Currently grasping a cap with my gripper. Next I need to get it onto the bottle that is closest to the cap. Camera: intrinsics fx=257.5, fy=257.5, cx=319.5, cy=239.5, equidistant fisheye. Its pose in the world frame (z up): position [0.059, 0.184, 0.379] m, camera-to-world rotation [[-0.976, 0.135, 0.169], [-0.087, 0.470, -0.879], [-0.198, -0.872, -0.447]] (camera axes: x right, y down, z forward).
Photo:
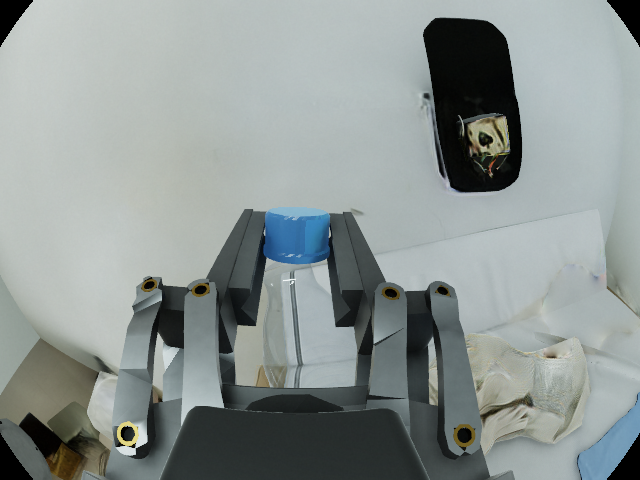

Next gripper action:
Swing the cap's tail end 17 deg left and 8 deg closer to the camera, pivoting on its lower end. Shift the cap 7.4 mm left. Then slide it straight on.

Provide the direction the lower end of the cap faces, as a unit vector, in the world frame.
[0.23, 0.22, -0.95]

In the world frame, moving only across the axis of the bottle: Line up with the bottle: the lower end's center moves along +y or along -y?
+y

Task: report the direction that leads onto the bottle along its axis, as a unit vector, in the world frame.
[0.00, 0.00, -1.00]

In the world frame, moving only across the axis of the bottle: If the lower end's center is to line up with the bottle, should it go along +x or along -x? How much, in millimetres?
+x, 7.0 mm

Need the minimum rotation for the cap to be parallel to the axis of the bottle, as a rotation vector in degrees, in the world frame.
[-13, 13, 0]

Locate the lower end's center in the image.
(296, 252)

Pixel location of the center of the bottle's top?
(286, 270)

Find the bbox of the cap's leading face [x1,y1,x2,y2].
[263, 243, 329, 264]

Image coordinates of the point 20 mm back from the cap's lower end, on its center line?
(297, 212)

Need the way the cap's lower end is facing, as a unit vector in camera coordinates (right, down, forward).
[-0.05, 0.96, 0.26]

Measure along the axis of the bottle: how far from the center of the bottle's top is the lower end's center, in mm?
8.1 mm

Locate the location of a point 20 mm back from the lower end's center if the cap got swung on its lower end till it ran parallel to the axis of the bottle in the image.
(286, 215)

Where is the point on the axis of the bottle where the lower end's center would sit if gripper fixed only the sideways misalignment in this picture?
(282, 257)

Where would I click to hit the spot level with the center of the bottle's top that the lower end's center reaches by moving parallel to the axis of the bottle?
(300, 266)
